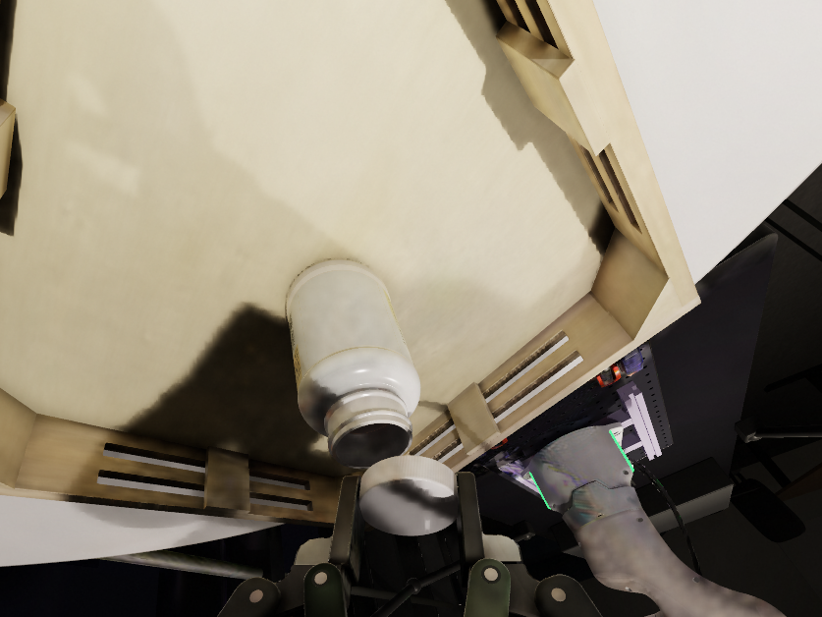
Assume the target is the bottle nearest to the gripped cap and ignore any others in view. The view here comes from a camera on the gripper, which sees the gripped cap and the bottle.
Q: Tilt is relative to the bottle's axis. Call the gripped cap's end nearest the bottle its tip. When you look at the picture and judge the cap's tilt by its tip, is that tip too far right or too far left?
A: The tip is too far right.
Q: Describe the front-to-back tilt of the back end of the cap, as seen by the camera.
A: Leaning toward the camera
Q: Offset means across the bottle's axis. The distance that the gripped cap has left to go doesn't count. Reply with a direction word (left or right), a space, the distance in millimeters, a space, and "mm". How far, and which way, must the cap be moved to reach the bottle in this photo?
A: left 10.4 mm
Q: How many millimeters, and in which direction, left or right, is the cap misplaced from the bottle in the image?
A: 10.4 mm, right
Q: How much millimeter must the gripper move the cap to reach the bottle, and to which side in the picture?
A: 10.4 mm to the left
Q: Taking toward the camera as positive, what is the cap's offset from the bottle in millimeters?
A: -5.6 mm
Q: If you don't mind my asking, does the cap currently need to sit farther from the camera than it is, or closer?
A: closer
